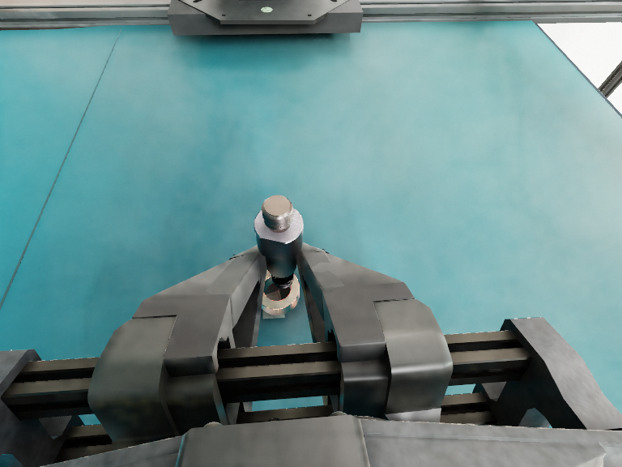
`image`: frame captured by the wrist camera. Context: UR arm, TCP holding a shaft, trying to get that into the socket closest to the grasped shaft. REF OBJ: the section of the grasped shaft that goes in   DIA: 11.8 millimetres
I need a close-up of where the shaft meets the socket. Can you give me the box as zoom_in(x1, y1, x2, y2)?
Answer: zoom_in(240, 230, 340, 330)
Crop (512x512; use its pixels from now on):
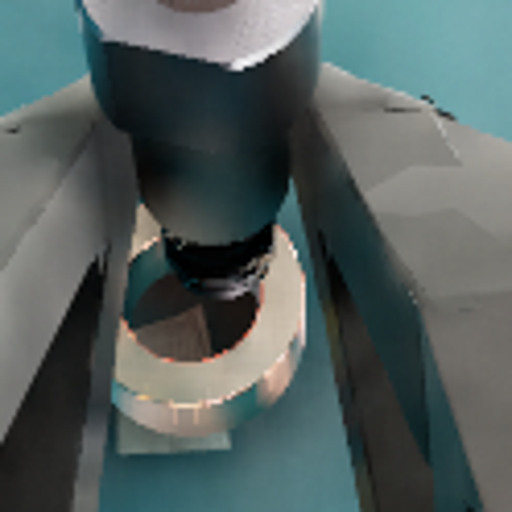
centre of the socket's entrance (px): (191, 294)
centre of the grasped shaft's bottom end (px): (222, 254)
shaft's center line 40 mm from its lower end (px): (206, 63)
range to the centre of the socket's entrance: 18.1 cm
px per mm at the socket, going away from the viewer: 8.5
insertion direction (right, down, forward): [-0.03, 0.53, 0.84]
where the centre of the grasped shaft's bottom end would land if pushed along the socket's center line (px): (224, 276)

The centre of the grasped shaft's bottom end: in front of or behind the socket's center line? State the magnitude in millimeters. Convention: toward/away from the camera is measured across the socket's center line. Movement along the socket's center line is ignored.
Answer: behind, 1 mm

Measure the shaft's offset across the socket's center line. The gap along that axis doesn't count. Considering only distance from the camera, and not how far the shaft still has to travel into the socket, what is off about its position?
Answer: It is too far from the camera
